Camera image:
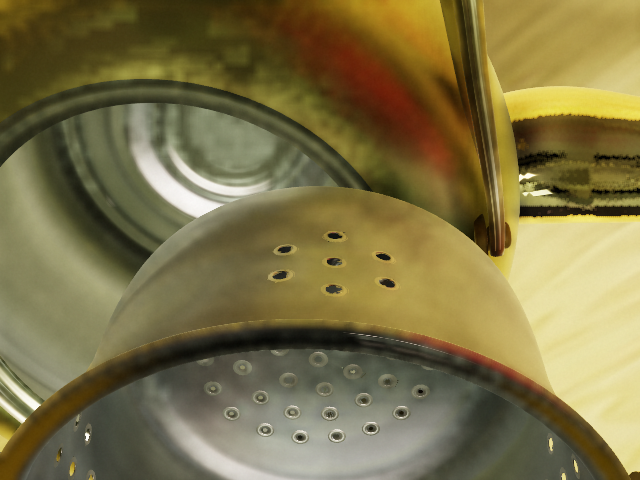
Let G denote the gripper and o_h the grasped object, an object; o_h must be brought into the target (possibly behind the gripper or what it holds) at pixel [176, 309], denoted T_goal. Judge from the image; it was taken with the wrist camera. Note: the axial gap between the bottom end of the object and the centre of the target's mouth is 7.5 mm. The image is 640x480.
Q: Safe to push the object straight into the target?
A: No. Shift the object 24.7 mm left. Then push it straight in.

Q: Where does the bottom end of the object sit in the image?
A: [320, 357]

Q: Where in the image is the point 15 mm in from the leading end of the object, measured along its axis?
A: [318, 421]

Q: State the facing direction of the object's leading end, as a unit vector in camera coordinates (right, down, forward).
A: [0.02, -0.49, 0.87]

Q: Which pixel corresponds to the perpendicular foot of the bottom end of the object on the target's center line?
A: [168, 336]

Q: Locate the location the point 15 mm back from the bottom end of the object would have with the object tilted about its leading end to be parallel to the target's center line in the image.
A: [319, 421]

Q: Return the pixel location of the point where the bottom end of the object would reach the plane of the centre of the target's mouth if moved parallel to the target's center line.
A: [321, 329]

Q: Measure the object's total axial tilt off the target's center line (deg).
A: 0.6
